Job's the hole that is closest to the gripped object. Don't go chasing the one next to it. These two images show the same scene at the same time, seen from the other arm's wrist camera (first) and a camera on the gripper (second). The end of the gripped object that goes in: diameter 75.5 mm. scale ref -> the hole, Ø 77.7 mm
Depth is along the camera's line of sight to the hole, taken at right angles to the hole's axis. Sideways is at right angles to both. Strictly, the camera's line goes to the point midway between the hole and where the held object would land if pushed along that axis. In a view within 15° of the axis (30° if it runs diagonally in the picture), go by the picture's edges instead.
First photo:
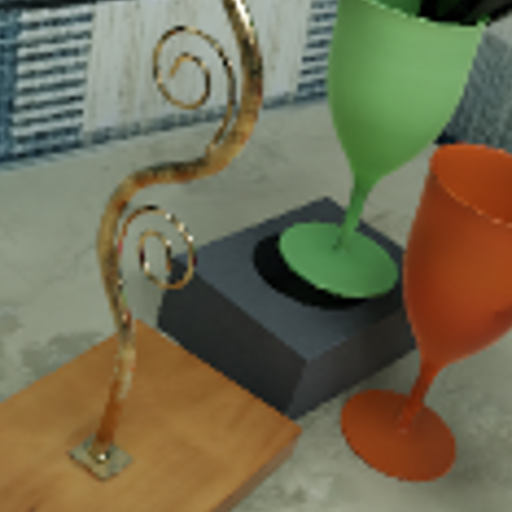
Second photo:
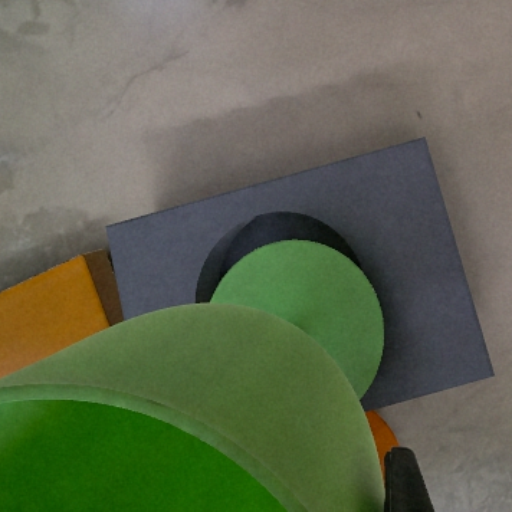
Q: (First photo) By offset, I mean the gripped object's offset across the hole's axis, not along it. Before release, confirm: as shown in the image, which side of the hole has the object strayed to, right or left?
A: Right

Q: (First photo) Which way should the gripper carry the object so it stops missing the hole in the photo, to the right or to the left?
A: It should carry it to the left.

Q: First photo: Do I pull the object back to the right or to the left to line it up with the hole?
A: left
